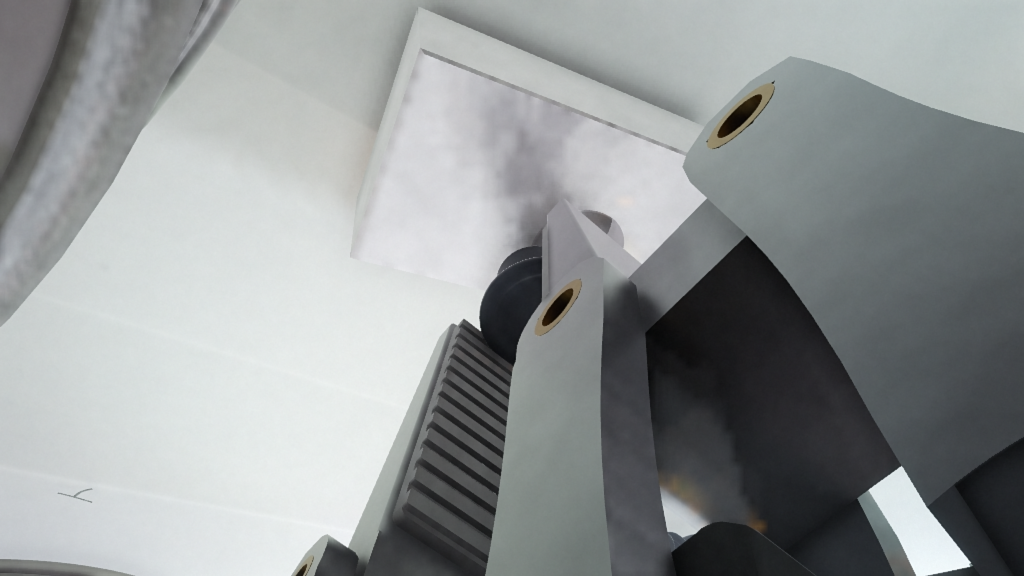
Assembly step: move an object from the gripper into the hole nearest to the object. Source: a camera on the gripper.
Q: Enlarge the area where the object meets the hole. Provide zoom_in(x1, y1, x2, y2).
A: zoom_in(350, 70, 670, 390)
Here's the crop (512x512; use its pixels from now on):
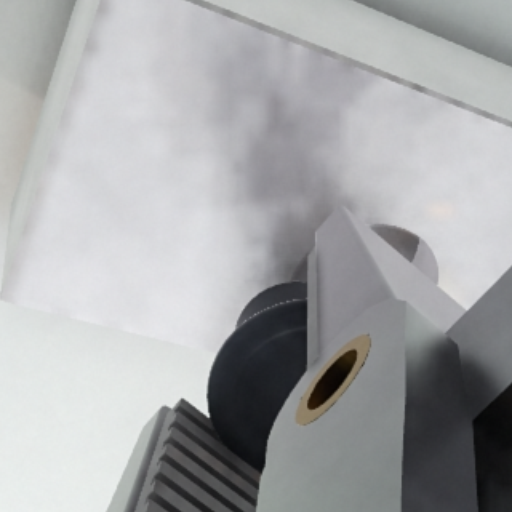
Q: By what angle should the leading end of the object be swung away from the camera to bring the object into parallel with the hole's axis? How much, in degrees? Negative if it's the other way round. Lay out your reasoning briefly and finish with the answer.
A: If it were straight, the object would be seen about 42° from end-on
It's seen about 28° from end-on
Its tail end leans 42 - 28 = 14° towards the camera, so its leading end points away from the camera
Final answer: -14
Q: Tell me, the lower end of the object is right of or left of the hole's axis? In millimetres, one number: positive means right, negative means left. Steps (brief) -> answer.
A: Leading end at (293, 334), hole at (363, 288)
Gap along the axis ≈ 5.4 mm
Pushed straight in, it lands at (287, 310)
Its miss has a component of 79.5 px left
Scale that way ≈ 7.14 px/mm
Offset = 79.5 / 7.14 = 11.1 mm
Final answer: -11.1
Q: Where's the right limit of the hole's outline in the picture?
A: (438, 265)
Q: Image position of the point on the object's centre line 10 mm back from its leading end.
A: (302, 370)
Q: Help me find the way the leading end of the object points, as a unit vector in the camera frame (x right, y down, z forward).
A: [-0.08, -0.46, 0.88]
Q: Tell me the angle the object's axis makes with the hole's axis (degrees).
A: 14°
